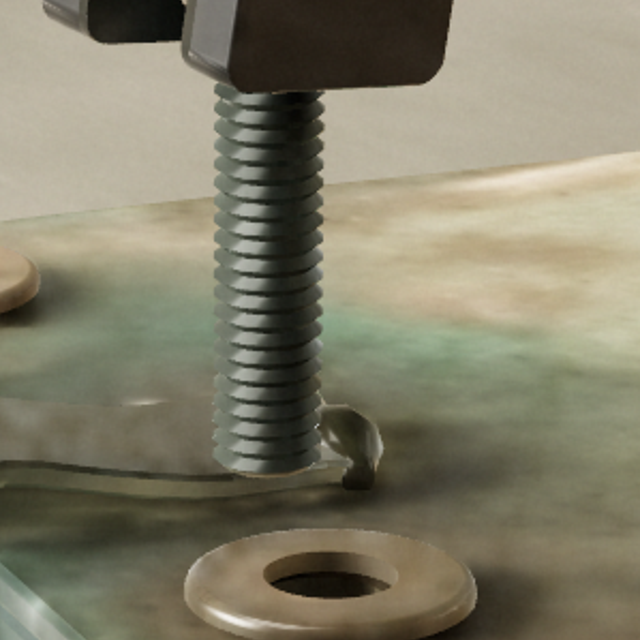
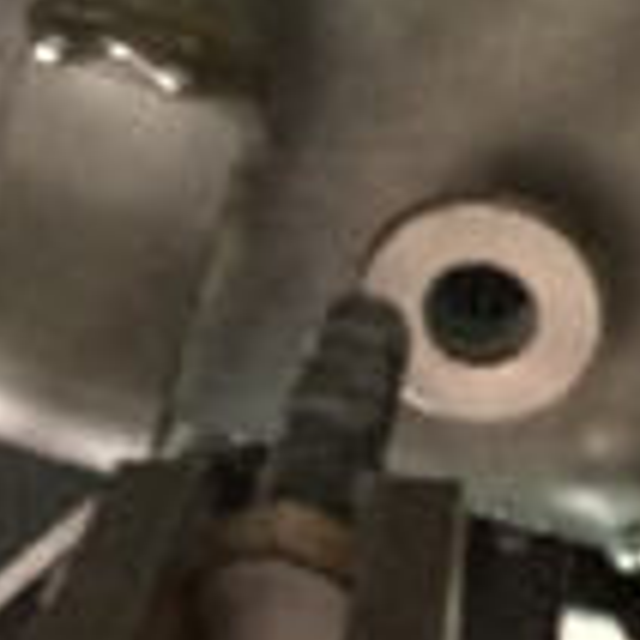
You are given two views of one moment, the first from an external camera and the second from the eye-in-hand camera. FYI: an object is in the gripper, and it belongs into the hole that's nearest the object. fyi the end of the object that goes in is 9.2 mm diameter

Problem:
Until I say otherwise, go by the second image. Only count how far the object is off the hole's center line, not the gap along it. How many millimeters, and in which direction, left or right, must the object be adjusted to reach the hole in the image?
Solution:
9.6 mm, right
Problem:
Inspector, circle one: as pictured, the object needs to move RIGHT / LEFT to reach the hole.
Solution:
Right
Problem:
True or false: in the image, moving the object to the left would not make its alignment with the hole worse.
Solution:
False
